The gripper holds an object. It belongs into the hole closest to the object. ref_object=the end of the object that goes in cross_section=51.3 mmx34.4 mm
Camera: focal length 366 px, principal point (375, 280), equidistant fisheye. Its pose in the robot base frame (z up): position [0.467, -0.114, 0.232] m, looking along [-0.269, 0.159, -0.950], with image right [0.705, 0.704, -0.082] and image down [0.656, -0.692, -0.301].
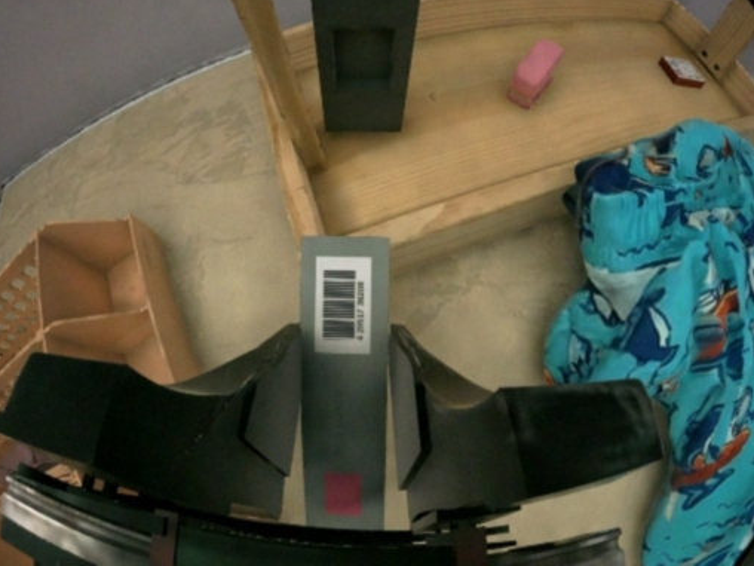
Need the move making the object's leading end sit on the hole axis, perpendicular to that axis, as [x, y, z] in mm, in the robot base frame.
[3.7, 3.7, 0.9]

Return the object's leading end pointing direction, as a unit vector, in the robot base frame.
[-0.66, 0.72, 0.23]

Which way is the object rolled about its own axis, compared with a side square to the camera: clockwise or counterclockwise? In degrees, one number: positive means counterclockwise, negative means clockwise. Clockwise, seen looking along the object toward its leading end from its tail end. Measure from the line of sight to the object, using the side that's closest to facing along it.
+3

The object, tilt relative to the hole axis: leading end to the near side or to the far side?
Near side

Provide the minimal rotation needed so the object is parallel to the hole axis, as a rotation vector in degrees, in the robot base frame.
[-9, -10, 3]

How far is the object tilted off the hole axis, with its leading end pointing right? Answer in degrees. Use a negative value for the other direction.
+1
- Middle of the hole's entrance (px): (362, 61)
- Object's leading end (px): (348, 246)
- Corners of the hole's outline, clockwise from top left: (330, 27), (395, 27), (389, 91), (334, 91)
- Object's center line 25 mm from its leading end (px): (346, 301)
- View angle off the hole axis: 38 degrees
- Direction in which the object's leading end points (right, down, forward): [0.02, -1.00, 0.07]
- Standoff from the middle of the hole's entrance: 128.5 mm
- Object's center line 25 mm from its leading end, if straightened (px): (347, 300)
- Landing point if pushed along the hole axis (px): (354, 63)
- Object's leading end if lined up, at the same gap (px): (359, 245)
